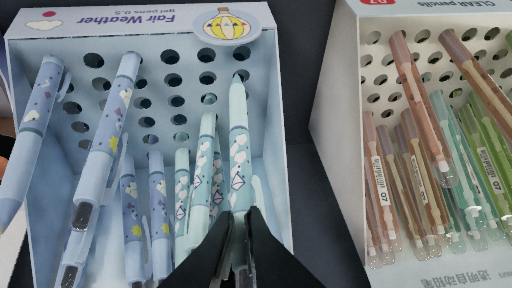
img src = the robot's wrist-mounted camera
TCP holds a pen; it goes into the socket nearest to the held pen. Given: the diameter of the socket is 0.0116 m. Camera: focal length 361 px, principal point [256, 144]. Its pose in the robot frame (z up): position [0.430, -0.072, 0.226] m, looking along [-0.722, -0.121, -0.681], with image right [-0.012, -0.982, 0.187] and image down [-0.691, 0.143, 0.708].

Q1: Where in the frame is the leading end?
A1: [236, 75]
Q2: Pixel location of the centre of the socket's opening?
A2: [241, 76]
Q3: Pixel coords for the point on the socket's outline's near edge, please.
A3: [239, 69]
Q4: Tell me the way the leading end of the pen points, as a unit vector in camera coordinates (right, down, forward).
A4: [-0.07, -0.76, 0.65]
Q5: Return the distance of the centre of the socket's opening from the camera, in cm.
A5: 24.3 cm
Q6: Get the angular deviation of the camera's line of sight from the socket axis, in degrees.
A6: 36°
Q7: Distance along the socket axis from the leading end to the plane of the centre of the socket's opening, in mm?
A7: 3 mm
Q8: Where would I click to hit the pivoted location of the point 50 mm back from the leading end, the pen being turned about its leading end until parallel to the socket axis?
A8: [250, 127]
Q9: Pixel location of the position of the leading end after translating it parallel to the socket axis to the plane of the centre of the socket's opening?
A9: [235, 72]
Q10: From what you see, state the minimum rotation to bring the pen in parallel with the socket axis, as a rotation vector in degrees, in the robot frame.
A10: [7, 3, 0]
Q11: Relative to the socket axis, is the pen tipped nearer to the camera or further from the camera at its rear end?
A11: Further
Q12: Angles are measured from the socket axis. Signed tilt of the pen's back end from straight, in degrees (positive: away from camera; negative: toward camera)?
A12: +2°
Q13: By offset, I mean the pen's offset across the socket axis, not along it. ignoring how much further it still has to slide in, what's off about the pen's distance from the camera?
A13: it's too close
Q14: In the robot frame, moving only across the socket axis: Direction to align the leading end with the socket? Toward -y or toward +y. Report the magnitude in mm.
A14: -y, 3 mm
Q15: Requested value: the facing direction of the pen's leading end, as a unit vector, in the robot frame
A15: [0.06, -0.12, -0.99]
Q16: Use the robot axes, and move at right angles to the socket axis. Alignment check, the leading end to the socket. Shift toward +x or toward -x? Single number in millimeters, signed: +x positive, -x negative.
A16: -4
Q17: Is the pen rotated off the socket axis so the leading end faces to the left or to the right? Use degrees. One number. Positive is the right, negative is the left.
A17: 8
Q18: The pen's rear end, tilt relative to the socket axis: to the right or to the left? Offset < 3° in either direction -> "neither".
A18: Left
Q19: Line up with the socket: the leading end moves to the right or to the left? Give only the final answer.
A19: Right
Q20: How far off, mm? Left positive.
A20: 3 mm
